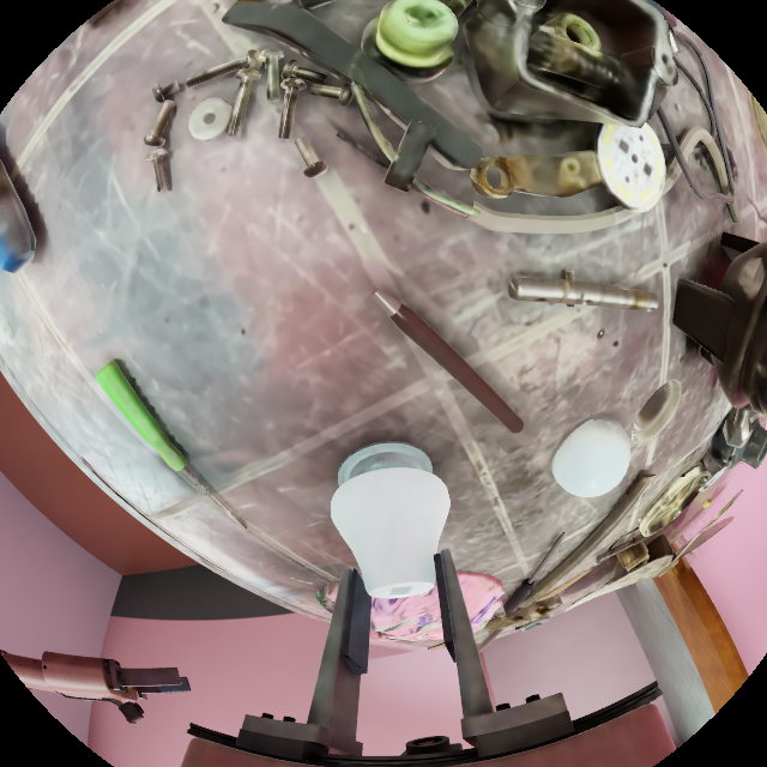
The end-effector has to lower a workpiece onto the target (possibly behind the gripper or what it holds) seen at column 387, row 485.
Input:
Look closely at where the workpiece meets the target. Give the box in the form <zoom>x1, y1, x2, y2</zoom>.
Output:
<zoom>300, 430, 510, 640</zoom>
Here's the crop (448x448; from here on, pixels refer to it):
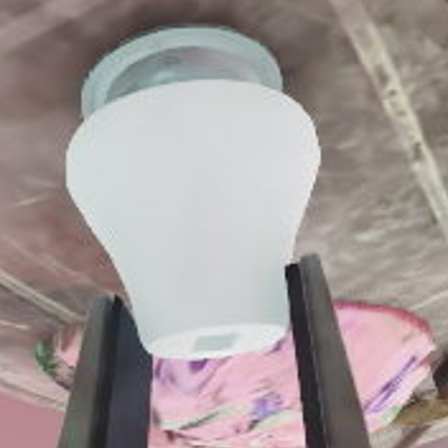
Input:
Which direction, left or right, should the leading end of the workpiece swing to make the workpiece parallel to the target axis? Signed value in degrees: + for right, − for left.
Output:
-2
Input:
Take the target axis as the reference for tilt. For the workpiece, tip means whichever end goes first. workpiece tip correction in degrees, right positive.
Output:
-2
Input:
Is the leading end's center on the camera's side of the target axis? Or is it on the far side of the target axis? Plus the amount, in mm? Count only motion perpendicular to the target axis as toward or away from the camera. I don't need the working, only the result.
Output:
0.0 mm
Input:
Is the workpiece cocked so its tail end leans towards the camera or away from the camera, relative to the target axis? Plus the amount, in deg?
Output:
7° away
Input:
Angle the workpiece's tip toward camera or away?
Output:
away
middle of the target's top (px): [185, 118]
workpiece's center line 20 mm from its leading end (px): [201, 226]
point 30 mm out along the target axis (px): [203, 221]
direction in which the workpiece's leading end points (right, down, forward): [-0.10, -0.63, 0.77]
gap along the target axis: 9.9 mm
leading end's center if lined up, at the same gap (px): [191, 150]
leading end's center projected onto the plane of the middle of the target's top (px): [185, 118]
